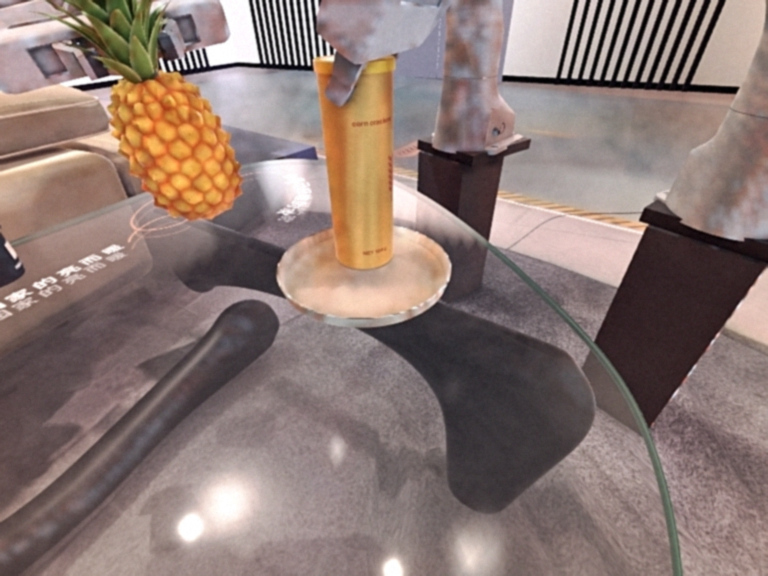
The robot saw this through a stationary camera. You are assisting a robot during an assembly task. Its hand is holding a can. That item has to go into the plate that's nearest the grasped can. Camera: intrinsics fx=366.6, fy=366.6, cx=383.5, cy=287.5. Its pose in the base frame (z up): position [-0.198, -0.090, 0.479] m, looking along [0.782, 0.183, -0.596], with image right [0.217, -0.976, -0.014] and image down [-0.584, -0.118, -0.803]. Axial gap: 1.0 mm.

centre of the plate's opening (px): [363, 262]
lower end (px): [365, 255]
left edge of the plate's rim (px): [278, 266]
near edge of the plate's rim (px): [366, 317]
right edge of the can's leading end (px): [393, 253]
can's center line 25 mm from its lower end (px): [363, 236]
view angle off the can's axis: 59°
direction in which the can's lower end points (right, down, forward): [0.02, 0.81, 0.59]
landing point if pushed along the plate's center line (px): [365, 255]
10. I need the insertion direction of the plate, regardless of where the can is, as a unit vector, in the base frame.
[0.00, 0.00, -1.00]
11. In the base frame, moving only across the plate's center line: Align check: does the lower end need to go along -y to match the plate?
yes
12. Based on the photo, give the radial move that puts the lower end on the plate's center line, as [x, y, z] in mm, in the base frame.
[-14.0, -2.2, 0.0]
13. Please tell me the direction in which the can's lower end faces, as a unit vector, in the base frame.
[0.00, 0.00, -1.00]
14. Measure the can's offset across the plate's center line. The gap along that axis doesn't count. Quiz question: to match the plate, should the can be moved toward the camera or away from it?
Toward it
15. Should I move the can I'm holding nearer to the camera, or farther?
I should move it nearer.
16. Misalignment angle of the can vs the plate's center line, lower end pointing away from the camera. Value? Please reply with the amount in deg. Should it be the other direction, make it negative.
0
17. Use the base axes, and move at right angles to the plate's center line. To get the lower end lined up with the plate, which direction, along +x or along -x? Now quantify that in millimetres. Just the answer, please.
14 mm -x
